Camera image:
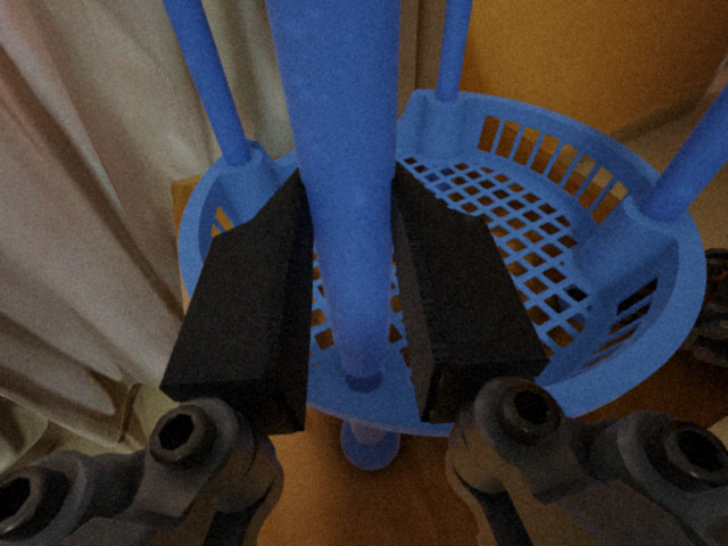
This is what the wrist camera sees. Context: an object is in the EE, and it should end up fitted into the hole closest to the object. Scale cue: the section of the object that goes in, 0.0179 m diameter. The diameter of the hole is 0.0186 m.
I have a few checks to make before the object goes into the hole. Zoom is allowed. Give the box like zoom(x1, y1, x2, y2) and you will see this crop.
zoom(290, 290, 460, 460)
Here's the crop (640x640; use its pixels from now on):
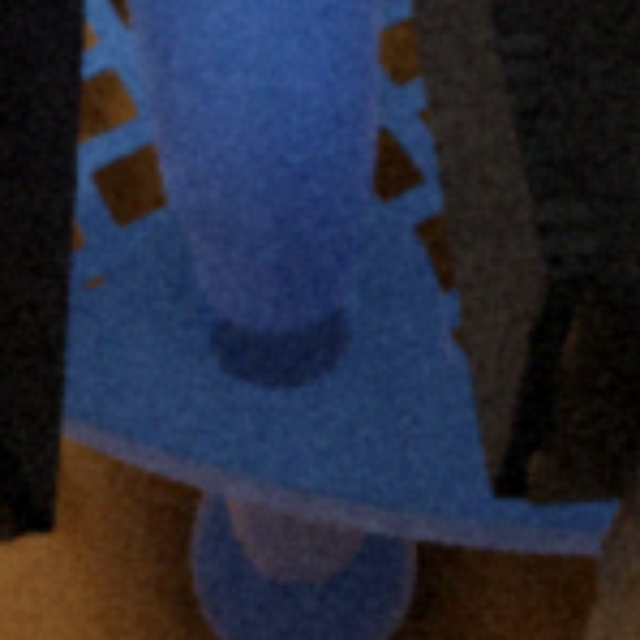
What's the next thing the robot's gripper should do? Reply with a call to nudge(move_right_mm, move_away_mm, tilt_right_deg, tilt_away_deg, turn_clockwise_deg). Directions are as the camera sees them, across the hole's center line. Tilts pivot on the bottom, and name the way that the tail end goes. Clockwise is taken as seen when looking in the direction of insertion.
nudge(-0.3, -0.2, 0, -1, 0)
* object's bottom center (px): (276, 261)
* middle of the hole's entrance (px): (278, 309)
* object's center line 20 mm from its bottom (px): (268, 165)
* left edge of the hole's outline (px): (199, 318)
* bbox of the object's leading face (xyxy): [196, 191, 356, 338]
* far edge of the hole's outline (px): (271, 238)
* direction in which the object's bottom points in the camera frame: [0.04, 0.67, 0.74]
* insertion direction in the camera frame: [0.04, 0.65, 0.76]
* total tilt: 1.4 degrees
